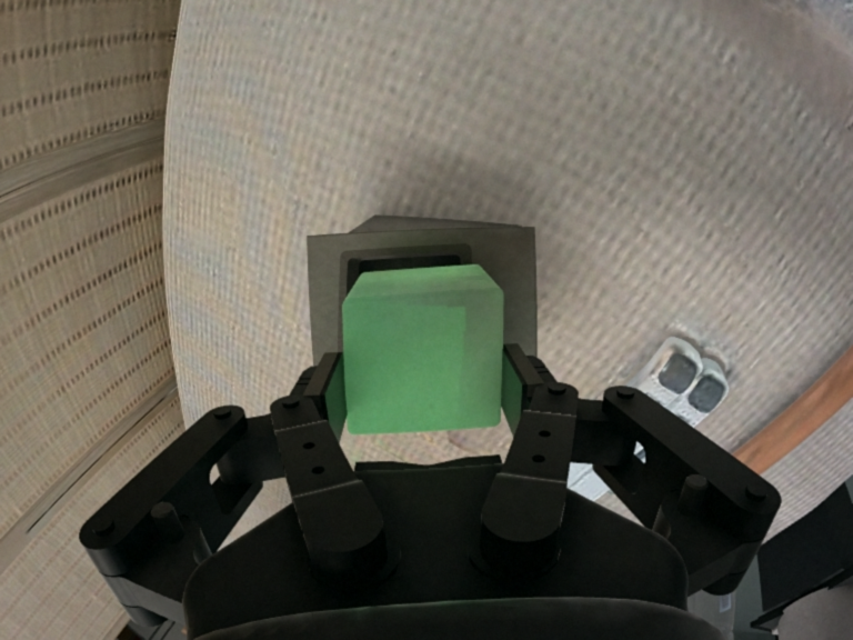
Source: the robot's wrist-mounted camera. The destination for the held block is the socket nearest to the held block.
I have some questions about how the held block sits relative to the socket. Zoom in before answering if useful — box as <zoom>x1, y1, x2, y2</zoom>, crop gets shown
<zoom>310, 200, 560, 450</zoom>
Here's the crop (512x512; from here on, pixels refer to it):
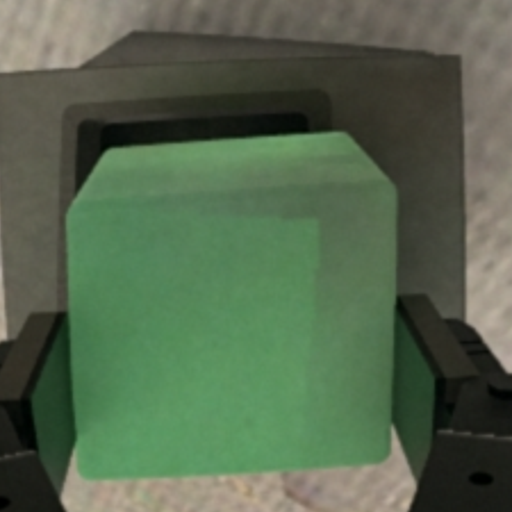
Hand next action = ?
Tilt the held block's tail end 4° left and 11° toward the top of the picture, pivoting on its leading end. Move the held block 8.0 mm left and 5.5 mm toward the top of the picture. Then push it straight in.
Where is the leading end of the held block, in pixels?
(223,254)
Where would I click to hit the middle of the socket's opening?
(189,227)
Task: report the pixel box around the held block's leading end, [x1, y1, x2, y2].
[86, 131, 352, 369]
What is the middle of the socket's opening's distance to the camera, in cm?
20.1 cm
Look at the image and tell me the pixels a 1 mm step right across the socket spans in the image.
4.4
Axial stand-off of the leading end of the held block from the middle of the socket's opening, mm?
Hard to tell when looking along the axis: probably 0 to 10 mm. A look from the side would help.
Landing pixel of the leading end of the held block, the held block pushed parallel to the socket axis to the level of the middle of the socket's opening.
(225,251)
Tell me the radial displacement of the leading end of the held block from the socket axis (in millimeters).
9.7 mm
